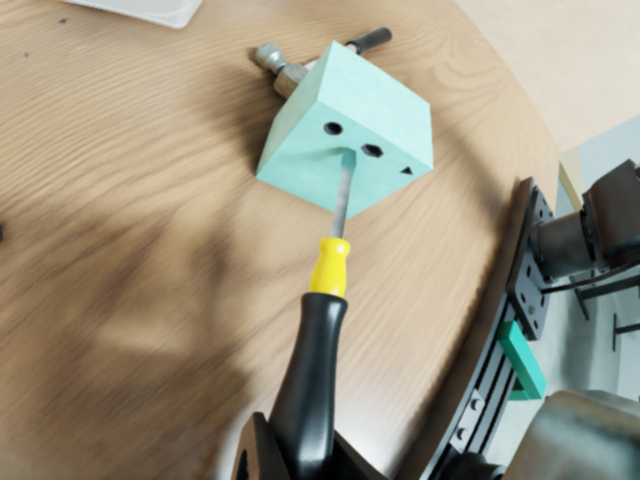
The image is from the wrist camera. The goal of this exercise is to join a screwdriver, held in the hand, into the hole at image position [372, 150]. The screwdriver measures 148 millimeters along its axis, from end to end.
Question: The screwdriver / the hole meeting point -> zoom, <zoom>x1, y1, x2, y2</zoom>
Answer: <zoom>290, 110, 400, 220</zoom>
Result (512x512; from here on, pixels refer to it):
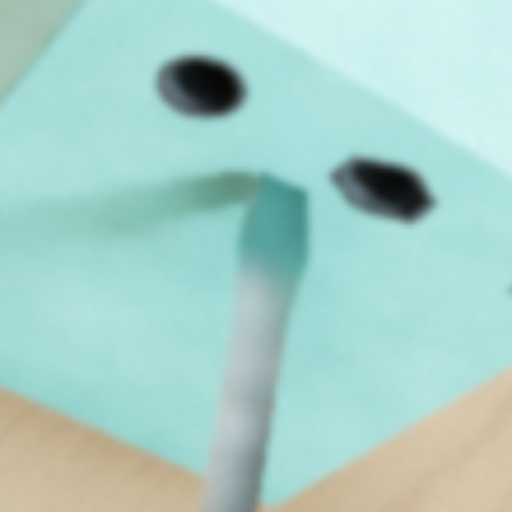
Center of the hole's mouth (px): [384, 189]
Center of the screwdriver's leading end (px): [283, 183]
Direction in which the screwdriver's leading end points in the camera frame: [0.18, -0.92, 0.35]
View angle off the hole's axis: 49°
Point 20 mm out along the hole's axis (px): [368, 353]
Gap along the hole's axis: 1.2 mm
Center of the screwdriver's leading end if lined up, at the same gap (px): [383, 198]
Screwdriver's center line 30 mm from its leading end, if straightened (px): [245, 440]
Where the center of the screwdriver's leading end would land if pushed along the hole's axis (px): [284, 174]

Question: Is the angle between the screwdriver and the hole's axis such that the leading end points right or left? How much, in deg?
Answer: Right, 1°

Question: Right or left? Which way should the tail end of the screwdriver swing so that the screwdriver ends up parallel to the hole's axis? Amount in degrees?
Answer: Right, 1°

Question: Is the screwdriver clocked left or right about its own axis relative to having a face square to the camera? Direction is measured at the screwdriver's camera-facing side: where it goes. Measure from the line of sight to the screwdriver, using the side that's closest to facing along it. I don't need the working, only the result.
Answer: Right

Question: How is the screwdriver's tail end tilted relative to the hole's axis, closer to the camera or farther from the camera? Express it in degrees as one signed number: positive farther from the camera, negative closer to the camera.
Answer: 4

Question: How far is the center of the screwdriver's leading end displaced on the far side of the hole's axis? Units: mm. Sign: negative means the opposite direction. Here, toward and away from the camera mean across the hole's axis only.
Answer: -0.4
